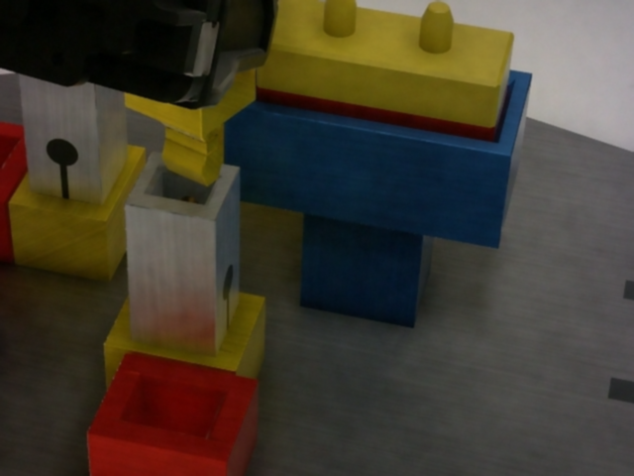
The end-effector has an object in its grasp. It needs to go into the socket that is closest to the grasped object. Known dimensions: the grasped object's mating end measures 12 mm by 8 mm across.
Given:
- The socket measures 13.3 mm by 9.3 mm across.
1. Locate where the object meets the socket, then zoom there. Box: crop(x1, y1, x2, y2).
crop(110, 80, 290, 260)
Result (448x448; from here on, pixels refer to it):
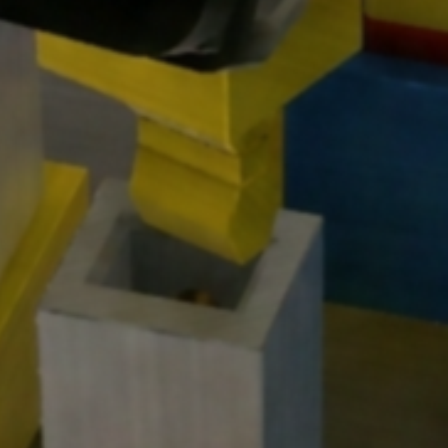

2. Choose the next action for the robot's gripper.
Swing the object's back end 3.3 deg toward the camera, pivoting on its leading end. Turn it 21.3 deg counterclockwise, as seen from its back end. Move the object 2 mm left. Then push it straight in.

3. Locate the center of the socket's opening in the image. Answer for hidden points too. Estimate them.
[181, 260]

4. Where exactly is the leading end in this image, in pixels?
[206, 234]

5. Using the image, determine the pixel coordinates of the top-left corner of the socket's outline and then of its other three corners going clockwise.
[125, 213], [271, 241], [239, 308], [90, 280]

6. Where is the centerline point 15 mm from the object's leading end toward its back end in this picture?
[201, 99]

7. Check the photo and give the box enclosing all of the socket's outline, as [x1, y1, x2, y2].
[90, 213, 271, 308]

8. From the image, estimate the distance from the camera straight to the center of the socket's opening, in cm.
39.0 cm

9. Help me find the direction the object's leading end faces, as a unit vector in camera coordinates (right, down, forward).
[-0.02, 0.80, 0.60]

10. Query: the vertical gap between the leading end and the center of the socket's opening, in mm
3 mm

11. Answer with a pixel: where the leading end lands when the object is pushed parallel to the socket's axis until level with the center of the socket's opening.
[206, 260]

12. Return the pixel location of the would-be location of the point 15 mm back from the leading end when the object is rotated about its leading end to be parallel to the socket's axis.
[204, 105]

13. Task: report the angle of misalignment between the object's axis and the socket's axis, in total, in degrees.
3.4 deg
